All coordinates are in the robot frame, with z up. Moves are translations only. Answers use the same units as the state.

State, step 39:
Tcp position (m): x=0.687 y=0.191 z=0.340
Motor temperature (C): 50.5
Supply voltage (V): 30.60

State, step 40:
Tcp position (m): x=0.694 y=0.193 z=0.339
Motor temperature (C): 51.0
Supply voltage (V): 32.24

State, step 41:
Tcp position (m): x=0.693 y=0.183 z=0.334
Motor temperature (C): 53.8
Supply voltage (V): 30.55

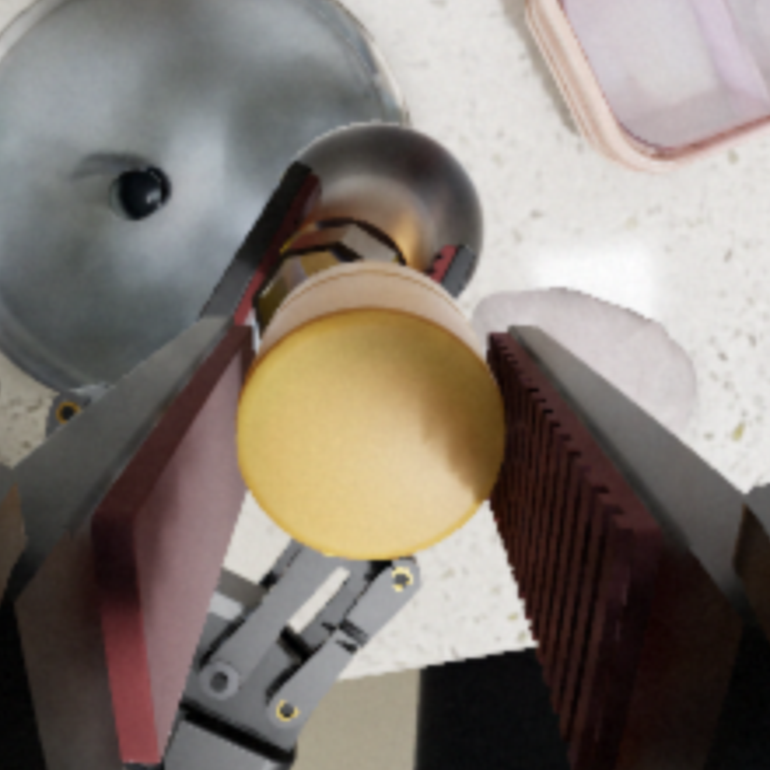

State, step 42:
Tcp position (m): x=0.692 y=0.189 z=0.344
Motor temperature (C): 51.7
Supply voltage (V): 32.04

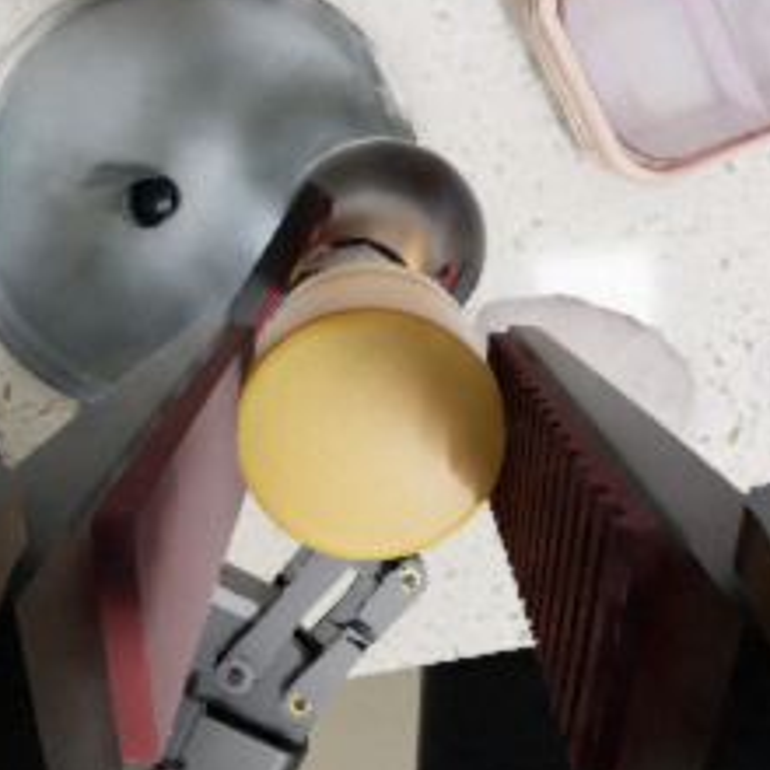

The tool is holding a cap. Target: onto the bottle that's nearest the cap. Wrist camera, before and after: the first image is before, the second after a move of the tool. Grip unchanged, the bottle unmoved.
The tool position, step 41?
x=0.693 y=0.183 z=0.334
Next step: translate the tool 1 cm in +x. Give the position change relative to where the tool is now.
x=0.010 y=0.000 z=0.000
